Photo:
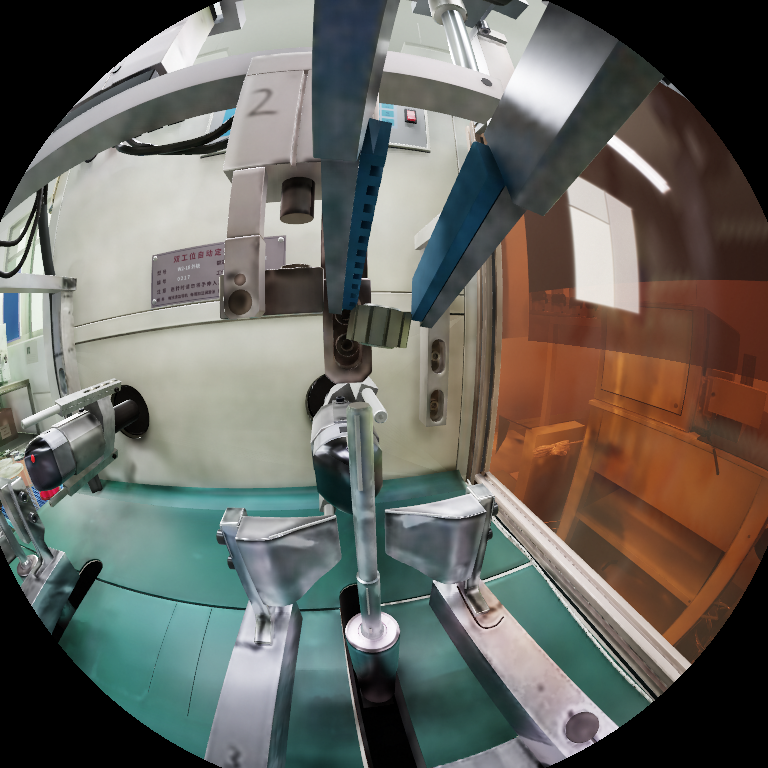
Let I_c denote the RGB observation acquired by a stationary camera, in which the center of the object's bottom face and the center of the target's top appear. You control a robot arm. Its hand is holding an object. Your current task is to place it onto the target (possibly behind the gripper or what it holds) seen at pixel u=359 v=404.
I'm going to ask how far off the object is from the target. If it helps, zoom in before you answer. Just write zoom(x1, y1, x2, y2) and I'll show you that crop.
zoom(300, 280, 470, 450)
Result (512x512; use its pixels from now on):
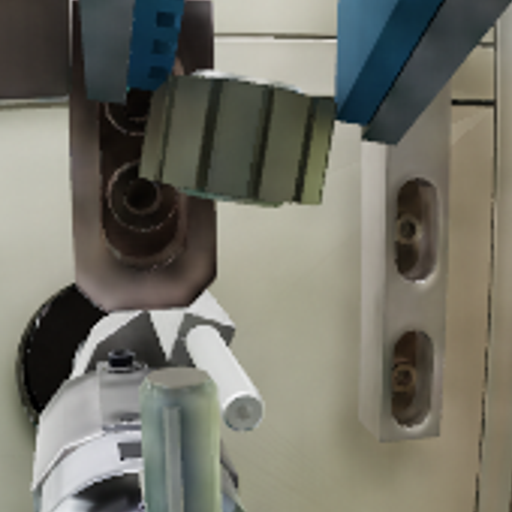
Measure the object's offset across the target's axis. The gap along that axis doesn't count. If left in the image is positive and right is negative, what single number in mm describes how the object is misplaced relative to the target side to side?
-5.0 mm
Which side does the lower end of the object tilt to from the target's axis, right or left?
Left
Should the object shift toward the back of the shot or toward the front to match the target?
Toward the front
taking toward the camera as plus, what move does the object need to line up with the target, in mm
+5.2 mm
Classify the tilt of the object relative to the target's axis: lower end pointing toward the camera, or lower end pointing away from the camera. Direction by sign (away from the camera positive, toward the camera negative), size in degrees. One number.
0
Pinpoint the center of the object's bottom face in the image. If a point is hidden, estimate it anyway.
(228, 198)
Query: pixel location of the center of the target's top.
(178, 375)
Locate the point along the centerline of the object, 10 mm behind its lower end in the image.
(245, 94)
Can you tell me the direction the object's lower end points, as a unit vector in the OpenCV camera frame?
[-0.16, 0.97, 0.20]
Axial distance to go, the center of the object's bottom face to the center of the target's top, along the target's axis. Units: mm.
15.8 mm
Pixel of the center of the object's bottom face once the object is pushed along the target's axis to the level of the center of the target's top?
(231, 359)
